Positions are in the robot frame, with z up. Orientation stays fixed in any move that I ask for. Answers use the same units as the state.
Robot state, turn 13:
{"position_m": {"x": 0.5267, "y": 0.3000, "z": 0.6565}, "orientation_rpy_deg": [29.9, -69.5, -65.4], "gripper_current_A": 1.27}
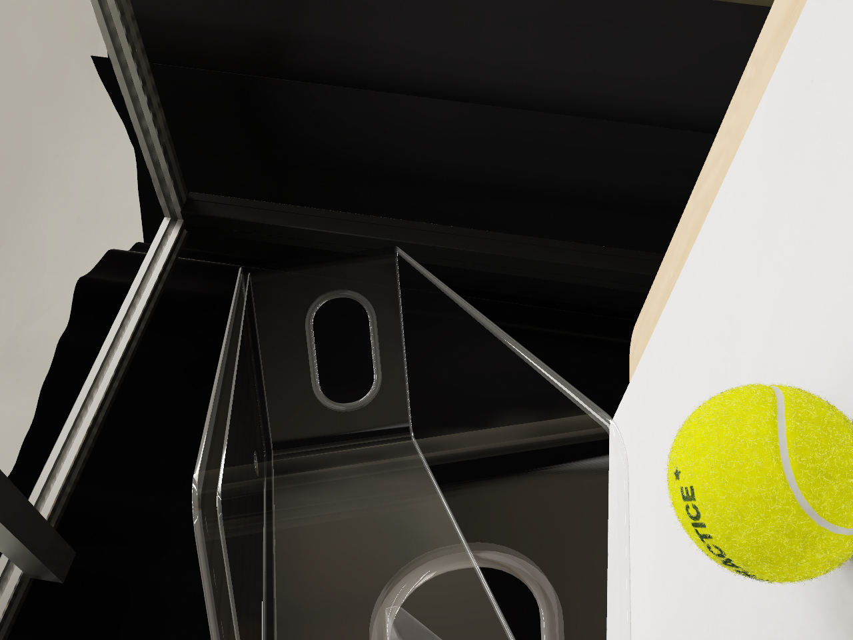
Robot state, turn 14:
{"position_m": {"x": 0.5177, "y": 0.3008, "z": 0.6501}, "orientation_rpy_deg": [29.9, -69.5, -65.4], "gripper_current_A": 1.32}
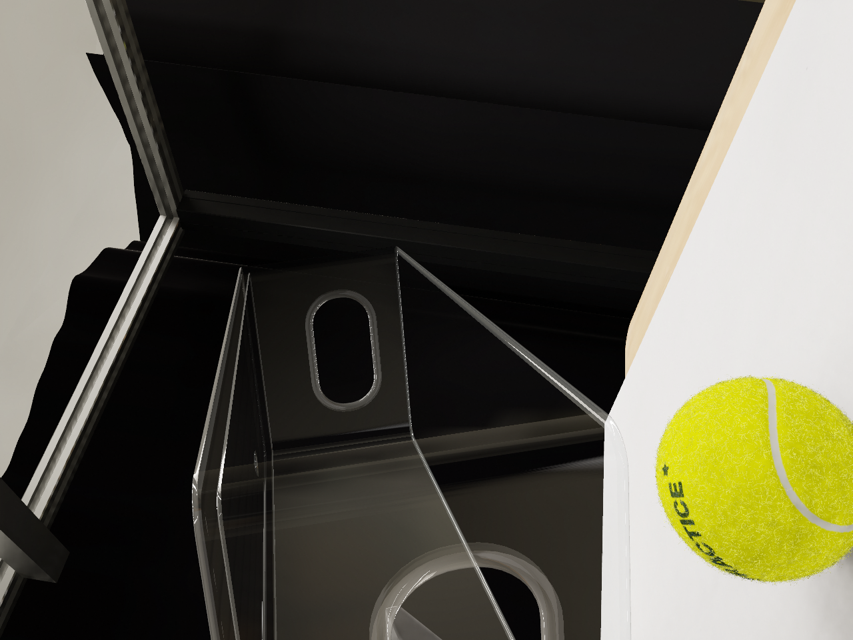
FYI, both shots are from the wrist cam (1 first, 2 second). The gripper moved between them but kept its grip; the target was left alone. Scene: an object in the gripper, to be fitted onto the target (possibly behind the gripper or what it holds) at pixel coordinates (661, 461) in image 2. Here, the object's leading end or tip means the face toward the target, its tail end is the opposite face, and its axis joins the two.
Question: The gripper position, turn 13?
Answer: {"x": 0.5267, "y": 0.3000, "z": 0.6565}
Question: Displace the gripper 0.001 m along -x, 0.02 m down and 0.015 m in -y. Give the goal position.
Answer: {"x": 0.5167, "y": 0.2858, "z": 0.6301}
